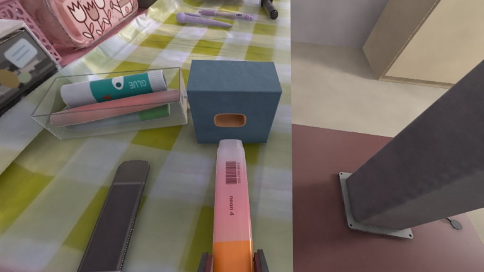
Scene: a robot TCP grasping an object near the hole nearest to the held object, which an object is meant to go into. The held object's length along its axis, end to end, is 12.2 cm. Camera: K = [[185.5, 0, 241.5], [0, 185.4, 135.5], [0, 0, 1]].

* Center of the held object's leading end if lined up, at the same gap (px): (230, 142)
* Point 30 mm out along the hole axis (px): (230, 143)
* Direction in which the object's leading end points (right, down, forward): [-0.06, -0.76, 0.65]
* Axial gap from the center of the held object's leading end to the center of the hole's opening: 29 mm
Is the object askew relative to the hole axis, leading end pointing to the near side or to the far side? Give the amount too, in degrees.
Far side, 4°
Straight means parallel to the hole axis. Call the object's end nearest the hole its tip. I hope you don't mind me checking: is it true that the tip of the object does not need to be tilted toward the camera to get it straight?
No
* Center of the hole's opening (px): (230, 120)
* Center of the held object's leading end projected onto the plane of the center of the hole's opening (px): (230, 120)
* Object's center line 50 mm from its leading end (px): (231, 192)
